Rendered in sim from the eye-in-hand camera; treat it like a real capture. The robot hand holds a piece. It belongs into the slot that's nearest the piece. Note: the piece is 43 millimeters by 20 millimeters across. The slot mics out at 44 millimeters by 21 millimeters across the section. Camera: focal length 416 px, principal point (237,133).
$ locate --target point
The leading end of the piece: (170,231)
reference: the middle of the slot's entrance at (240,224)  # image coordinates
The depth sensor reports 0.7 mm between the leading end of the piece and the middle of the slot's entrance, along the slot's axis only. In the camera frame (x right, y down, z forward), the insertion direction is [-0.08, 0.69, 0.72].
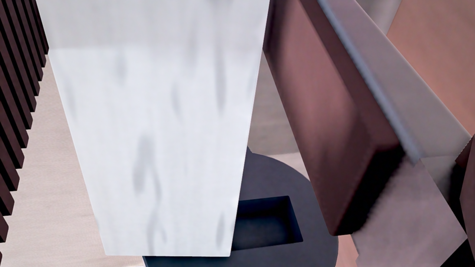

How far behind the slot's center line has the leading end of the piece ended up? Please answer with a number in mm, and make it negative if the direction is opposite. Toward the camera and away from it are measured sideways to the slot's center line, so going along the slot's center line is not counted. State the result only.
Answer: -4.4
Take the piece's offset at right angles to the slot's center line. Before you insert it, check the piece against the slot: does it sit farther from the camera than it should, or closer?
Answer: Closer
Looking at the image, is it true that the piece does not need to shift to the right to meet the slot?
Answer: No
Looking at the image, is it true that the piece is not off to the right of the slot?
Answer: Yes
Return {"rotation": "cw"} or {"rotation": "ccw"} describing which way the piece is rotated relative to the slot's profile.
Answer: {"rotation": "cw"}
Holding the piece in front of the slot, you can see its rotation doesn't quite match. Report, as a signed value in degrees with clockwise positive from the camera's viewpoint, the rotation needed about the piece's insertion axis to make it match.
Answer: -8 degrees
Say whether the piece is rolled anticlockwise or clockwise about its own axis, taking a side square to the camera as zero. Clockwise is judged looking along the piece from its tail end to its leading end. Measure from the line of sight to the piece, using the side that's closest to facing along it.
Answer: Clockwise
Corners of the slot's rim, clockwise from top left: (179,207), (288,195), (303,241), (184,257)
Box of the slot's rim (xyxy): [179, 195, 303, 257]
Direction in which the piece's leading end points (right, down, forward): [-0.09, 0.69, 0.72]
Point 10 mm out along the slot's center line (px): (242,209)
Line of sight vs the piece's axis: 31 deg
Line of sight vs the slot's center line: 32 deg
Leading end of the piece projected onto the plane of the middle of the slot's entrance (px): (170,232)
